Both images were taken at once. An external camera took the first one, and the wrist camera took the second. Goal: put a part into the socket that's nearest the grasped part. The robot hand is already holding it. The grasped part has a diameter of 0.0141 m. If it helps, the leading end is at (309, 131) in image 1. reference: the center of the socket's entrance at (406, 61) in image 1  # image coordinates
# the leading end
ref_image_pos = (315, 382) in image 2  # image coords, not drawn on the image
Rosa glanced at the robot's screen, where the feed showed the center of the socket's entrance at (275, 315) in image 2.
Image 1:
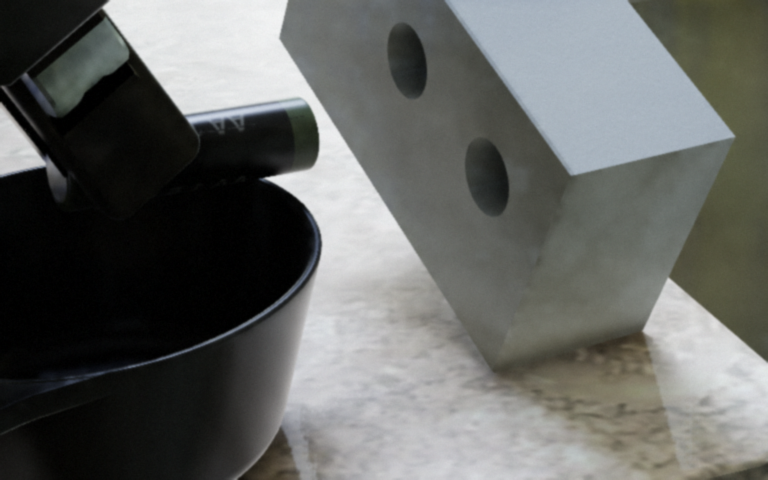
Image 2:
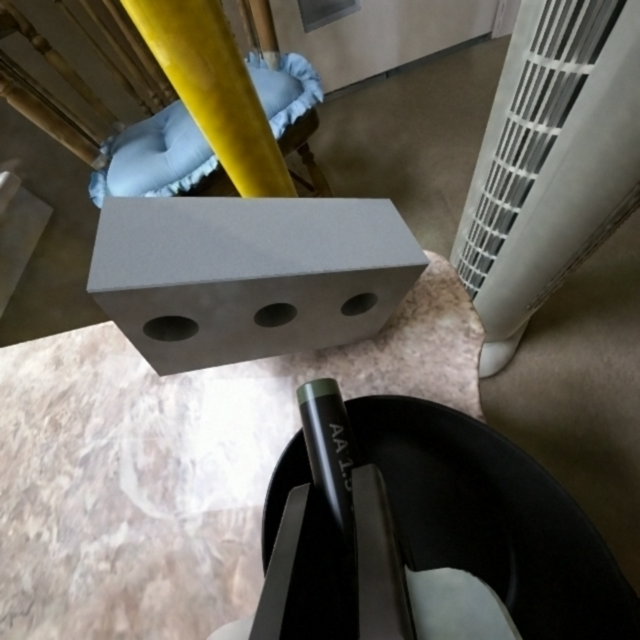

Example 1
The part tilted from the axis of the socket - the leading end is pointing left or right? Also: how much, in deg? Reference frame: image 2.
Right, 1.5 degrees
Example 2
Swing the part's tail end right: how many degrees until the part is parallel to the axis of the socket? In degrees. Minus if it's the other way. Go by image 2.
+1.5
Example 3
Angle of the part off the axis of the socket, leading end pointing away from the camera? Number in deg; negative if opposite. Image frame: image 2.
+1.7
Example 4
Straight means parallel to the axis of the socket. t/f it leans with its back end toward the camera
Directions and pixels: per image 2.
true
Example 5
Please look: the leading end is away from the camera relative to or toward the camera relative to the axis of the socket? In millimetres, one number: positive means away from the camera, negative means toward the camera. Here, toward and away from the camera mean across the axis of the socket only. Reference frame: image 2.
+6.6
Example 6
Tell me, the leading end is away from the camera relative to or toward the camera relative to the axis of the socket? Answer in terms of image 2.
Away
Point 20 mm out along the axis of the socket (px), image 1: (316, 78)
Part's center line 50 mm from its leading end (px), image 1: (58, 173)
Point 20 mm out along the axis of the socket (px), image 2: (288, 368)
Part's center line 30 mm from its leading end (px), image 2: (341, 486)
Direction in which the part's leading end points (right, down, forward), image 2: [-0.25, -0.83, 0.50]
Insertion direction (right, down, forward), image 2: [-0.28, -0.84, 0.48]
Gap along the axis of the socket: 24.8 mm
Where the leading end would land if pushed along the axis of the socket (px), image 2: (297, 320)
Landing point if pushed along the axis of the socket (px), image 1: (421, 108)
